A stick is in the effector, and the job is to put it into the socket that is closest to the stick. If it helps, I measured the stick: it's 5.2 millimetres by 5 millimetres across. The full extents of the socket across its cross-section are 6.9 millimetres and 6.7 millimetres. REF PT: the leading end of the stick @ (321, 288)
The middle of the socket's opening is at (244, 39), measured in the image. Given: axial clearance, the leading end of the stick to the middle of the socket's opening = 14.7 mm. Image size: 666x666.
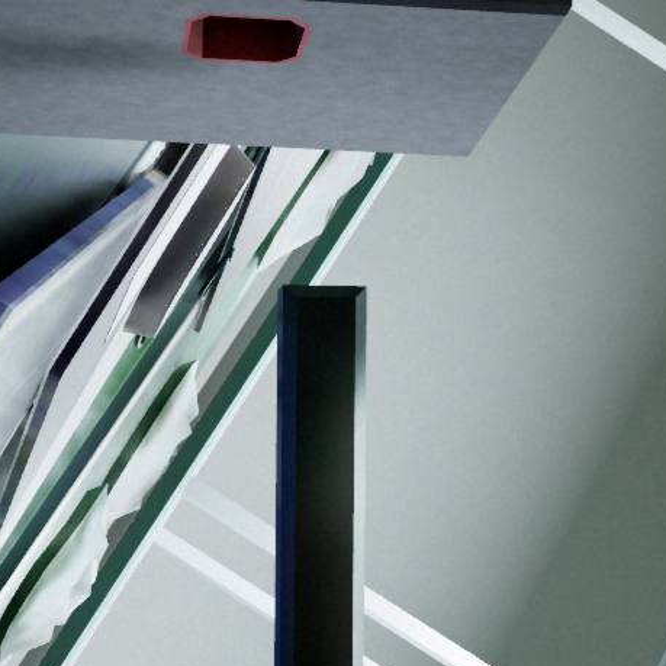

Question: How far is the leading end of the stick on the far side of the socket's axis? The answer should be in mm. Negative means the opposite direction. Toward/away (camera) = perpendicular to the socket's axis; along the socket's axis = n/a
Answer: +4.0

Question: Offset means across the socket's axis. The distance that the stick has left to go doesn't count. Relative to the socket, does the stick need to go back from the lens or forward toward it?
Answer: Forward toward the lens, 4.0 mm.
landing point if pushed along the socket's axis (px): (323, 64)
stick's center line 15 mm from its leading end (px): (319, 527)
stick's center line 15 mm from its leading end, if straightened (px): (319, 525)

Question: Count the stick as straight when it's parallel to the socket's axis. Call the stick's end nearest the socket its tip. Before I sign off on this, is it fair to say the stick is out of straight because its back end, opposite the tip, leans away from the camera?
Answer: Yes

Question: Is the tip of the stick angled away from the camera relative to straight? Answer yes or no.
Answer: no
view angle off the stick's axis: 84°
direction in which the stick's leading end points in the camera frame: [0.01, -1.00, 0.00]
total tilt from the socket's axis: 9°
